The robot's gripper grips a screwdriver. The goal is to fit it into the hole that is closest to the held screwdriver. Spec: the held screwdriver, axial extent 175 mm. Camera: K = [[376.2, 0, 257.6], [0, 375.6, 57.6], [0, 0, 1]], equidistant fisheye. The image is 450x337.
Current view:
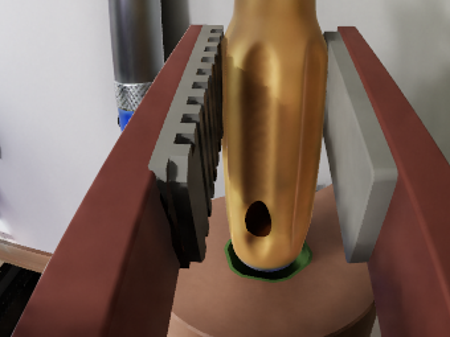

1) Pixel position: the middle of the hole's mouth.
[268, 251]

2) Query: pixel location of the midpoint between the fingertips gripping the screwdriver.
[272, 69]

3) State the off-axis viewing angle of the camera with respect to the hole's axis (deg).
48

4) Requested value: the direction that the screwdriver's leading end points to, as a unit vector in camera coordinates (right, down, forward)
[-0.01, 0.97, 0.26]

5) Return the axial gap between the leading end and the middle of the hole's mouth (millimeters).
4

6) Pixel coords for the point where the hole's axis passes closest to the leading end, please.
[268, 242]

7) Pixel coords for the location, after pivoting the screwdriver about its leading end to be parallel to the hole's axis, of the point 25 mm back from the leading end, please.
[267, 172]

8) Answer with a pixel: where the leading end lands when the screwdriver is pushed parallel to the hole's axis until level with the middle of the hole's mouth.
[267, 266]

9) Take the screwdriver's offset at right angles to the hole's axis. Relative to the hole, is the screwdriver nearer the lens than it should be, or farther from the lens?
Nearer

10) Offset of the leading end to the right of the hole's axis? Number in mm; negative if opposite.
0

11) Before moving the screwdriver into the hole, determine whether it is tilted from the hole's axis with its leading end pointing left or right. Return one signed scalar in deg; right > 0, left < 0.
-1

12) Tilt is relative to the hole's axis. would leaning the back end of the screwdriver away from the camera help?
yes
